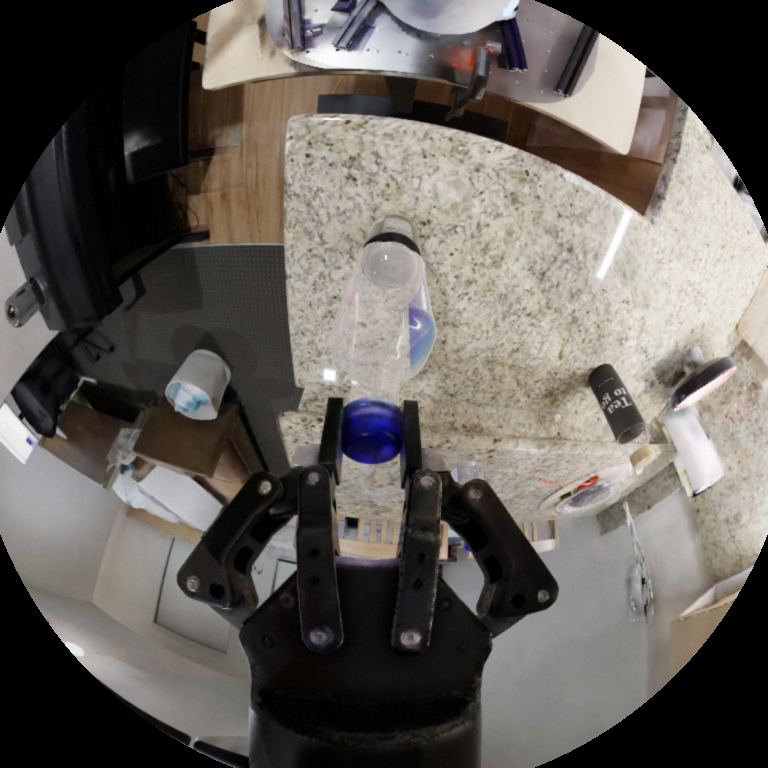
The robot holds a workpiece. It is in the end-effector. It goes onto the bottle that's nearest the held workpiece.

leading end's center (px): (371,417)
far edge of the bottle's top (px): (372,418)
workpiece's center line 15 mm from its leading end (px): (371,442)
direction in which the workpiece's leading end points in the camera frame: [0.00, -0.71, 0.70]
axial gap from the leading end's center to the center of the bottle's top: 7.2 mm
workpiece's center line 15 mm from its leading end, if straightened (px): (369,442)
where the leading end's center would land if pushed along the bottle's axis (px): (373,406)
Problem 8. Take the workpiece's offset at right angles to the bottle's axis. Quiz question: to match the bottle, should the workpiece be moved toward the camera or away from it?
Toward it
